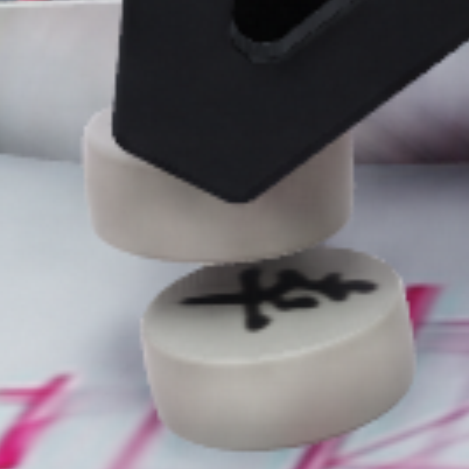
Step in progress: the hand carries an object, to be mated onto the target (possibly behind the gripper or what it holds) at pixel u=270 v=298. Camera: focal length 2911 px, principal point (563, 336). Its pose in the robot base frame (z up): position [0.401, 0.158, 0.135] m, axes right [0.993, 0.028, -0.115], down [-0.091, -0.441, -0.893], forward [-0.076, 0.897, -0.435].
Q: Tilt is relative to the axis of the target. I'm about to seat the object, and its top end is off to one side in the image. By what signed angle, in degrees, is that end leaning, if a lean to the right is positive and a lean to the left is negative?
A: 7°
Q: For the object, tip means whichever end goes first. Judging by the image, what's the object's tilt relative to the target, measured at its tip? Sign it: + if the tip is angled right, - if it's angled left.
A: -7°
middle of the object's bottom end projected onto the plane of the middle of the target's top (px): (232, 273)
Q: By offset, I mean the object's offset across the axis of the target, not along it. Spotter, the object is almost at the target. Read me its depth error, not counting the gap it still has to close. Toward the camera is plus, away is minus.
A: -8 mm
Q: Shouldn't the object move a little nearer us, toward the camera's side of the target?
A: Yes
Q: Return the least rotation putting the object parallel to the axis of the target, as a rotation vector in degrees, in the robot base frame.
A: [4, -6, 0]
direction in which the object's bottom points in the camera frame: [0.01, 0.92, 0.38]
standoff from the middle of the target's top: 6 mm
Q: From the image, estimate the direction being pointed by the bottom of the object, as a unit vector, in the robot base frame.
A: [-0.10, -0.06, -0.99]
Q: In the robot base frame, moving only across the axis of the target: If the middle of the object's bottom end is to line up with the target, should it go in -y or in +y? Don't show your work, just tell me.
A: -y
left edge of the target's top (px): (138, 321)
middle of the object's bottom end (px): (222, 220)
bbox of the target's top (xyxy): [138, 242, 401, 359]
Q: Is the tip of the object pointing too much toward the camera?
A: Yes
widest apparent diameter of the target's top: 266 px
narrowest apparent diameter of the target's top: 109 px
